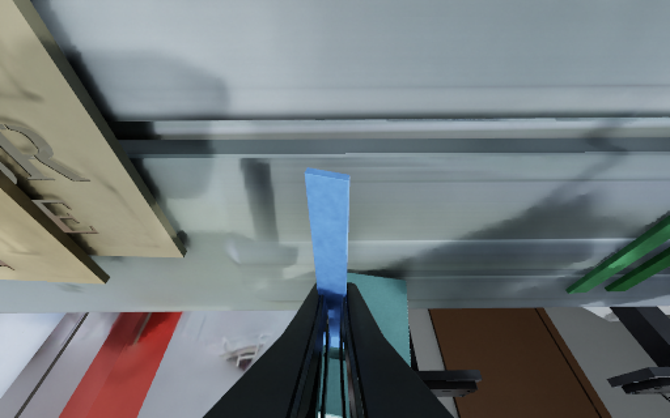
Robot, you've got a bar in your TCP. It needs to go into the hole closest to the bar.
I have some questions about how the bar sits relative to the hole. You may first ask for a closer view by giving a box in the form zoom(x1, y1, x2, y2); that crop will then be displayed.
zoom(270, 278, 410, 418)
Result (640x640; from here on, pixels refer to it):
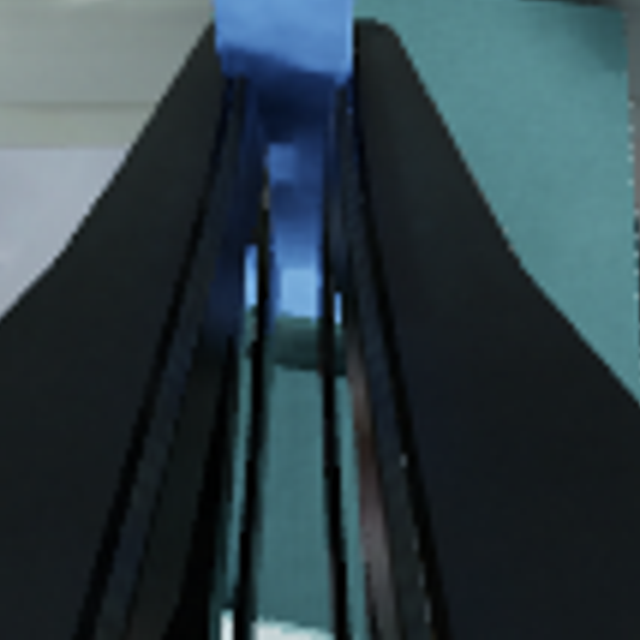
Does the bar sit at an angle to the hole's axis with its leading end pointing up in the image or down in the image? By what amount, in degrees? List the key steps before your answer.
Leading end at (296, 299)
30 mm back along its center line: (292, 133)
If it were straight, that would be at (295, 178)
The difference has a component of 45.7 px up in the image
At about 12.52 px/mm, that's 45.7 / 12.52 = 3.7 mm
Its back end leans asin(3.7 / 30) = 7° that way, so its leading end points down in the image
Answer: 7° down
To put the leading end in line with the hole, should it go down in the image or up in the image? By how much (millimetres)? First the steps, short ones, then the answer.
Leading end at (296, 299), hole at (300, 348)
Gap along the axis ≈ 5.9 mm
Pushed straight in, it lands at (296, 318)
Its miss has a component of 30.7 px up in the image
Scale that way ≈ 11.09 px/mm
Offset = 30.7 / 11.09 = 2.8 mm
Answer: 2.8 mm down
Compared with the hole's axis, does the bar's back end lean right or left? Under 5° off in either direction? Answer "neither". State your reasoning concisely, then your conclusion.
Leading end at (296, 299)
30 mm back along its center line: (292, 133)
If it were straight, that would be at (295, 178)
The difference has a component of 3.8 px left
At about 12.45 px/mm, that's 3.8 / 12.45 = 0.3 mm
Its back end leans asin(0.3 / 30) = 1° that way, so its leading end points right
Answer: neither
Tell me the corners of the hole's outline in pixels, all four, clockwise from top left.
(252, 318), (355, 336), (350, 379), (245, 360)
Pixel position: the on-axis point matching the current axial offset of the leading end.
(300, 331)
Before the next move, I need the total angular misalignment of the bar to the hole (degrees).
7
